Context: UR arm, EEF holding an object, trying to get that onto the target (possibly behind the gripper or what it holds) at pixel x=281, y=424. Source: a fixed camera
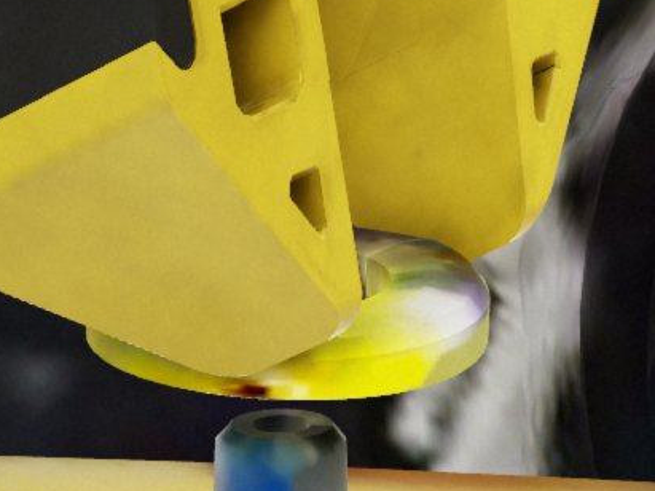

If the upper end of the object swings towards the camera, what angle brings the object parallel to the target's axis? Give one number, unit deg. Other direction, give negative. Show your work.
If it were straight, the object would be seen about 73° from end-on
It's seen about 72° from end-on
Its upper end leans 73 - 72 = 1° nearer to the camera, so its bottom points further from the camera
So: -1
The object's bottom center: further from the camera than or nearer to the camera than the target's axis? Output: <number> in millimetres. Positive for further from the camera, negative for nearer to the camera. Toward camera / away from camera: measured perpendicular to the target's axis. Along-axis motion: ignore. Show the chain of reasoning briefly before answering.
Bottom at (291, 337), target at (281, 424)
Gap along the axis ≈ 9.3 mm
Pushed straight on, it lands at (291, 435)
Its miss has a component of 11.4 px nearer to the camera
Scale that way ≈ 3.44 px/mm
Offset = 11.4 / 3.44 = 3.3 mm
So: -3.3
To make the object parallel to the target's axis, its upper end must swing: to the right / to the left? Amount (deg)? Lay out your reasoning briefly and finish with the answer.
Bottom at (291, 337)
10 mm back along its center line: (293, 230)
If it were straight, that would be at (290, 229)
The difference has a component of 2.5 px to the right
At about 11.21 px/mm, that's 2.5 / 11.21 = 0.2 mm
Its upper end leans asin(0.2 / 10) = 1° that way, so its bottom points to the left
So: left, 1°
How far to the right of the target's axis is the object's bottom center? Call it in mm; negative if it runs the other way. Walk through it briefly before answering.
Bottom at (291, 337), target at (281, 424)
Gap along the axis ≈ 9.3 mm
Pushed straight on, it lands at (291, 435)
Its miss has a component of 10.5 px to the right
Scale that way ≈ 11.05 px/mm
Offset = 10.5 / 11.05 = 1.0 mm
So: 1.0
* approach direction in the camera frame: [0.01, 0.96, 0.28]
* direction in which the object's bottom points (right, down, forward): [-0.02, 0.96, 0.29]
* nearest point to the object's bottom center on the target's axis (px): (280, 326)
